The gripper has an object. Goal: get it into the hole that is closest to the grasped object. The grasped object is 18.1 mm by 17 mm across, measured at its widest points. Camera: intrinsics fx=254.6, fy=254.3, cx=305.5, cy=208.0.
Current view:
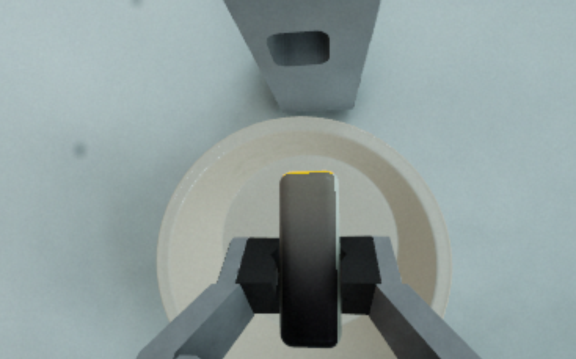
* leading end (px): (309, 174)
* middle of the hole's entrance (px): (299, 50)
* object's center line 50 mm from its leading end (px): (311, 333)
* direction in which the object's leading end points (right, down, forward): [-0.01, -1.00, 0.07]
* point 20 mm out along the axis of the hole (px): (300, 113)
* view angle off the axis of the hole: 60.0°
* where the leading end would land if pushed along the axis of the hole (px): (307, 48)
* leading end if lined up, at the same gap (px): (301, 174)
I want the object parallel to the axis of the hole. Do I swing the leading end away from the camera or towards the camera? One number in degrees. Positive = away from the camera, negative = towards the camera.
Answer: -5.7
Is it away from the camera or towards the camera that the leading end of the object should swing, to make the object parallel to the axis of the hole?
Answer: towards
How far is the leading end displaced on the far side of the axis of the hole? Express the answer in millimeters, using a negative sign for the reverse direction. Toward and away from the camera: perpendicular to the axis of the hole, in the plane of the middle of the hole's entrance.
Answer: -0.9
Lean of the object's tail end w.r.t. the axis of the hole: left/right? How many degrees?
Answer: left, 0.4°
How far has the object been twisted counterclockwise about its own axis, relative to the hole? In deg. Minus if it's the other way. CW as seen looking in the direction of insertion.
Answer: -0.2
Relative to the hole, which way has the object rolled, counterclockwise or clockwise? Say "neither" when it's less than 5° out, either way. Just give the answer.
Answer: neither
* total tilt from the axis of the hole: 5.7°
